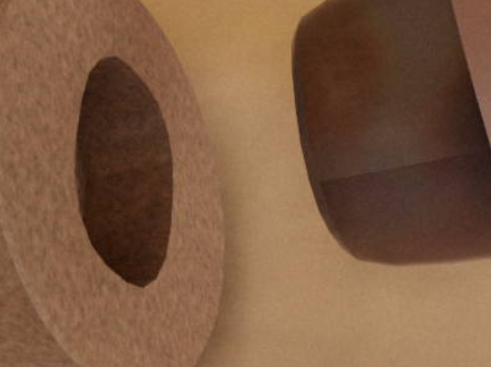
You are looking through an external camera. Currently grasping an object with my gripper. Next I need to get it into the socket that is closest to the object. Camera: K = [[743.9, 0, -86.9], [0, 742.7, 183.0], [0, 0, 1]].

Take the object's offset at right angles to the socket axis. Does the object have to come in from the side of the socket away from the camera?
No
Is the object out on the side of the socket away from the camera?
No
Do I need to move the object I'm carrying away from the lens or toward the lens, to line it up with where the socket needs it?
I need to move it away from the lens.
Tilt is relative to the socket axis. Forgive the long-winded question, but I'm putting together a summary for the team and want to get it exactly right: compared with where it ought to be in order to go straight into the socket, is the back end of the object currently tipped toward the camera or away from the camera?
Away
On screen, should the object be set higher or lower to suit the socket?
higher
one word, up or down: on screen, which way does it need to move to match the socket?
up
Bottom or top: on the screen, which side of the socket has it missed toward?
bottom
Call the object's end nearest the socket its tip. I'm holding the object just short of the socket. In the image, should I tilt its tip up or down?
Up
